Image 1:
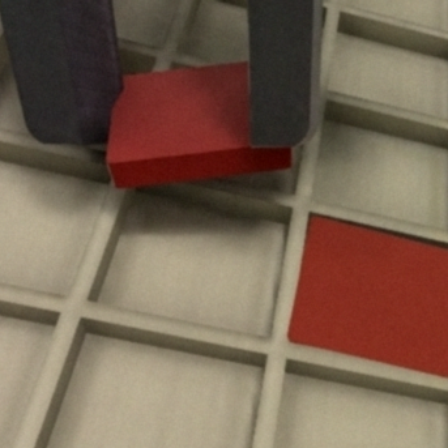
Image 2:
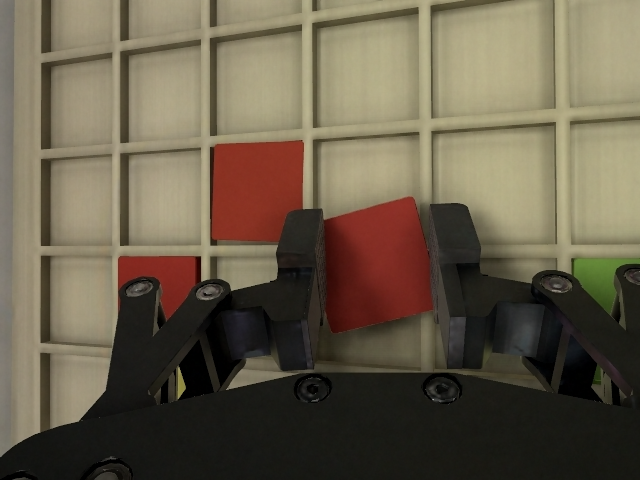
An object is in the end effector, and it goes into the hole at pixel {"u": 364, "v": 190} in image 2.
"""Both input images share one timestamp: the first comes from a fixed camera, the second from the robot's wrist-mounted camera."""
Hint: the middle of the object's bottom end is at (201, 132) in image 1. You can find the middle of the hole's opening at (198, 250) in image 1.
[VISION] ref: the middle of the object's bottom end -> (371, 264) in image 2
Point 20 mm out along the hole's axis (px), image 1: (196, 117)
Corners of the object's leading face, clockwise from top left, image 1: (122, 103), (273, 85), (293, 168), (114, 189)
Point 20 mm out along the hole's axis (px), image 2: (341, 180)
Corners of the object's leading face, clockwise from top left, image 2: (302, 225), (412, 194), (441, 303), (332, 330)
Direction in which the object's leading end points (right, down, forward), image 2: [0.11, -0.12, 0.99]
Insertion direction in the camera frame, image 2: [0.32, 0.01, 0.95]
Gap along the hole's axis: 6 mm
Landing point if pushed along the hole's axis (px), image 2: (377, 263)
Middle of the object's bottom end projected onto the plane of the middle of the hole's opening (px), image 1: (201, 167)

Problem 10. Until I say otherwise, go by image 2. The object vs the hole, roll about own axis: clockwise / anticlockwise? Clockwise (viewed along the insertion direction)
Anticlockwise

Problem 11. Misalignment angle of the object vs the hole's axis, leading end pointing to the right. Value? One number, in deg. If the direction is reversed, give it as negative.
-12

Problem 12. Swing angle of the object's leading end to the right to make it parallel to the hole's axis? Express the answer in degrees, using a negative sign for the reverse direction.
12

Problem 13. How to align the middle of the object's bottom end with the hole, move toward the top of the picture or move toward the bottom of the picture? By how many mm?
Up, 18 mm

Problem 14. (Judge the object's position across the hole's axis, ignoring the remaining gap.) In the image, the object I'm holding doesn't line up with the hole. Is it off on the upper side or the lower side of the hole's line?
lower

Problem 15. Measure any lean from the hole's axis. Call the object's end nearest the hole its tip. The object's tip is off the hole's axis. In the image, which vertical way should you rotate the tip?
Down

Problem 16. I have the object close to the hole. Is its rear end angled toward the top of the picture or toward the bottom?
Bottom

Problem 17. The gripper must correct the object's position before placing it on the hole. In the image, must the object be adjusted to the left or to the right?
To the left

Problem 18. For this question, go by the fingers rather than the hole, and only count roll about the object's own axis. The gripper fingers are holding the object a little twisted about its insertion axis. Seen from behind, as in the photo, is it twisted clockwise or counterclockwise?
Counterclockwise

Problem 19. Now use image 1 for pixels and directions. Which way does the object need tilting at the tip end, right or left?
Left

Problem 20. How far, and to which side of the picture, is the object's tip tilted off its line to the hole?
10° to the right
